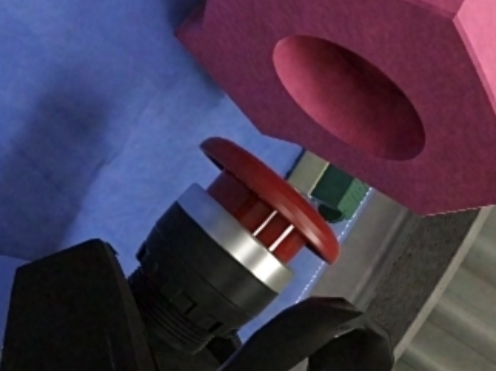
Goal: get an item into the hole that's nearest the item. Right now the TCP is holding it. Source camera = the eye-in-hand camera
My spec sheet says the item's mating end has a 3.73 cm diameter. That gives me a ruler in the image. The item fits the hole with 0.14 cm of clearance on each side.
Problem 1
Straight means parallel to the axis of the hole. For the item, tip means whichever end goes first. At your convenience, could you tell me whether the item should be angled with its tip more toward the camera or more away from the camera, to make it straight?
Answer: Away
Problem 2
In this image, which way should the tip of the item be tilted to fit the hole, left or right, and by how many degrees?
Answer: Left, 4 degrees
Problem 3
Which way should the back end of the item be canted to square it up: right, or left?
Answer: It should be canted right.
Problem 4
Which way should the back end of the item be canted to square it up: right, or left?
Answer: It should be canted right.
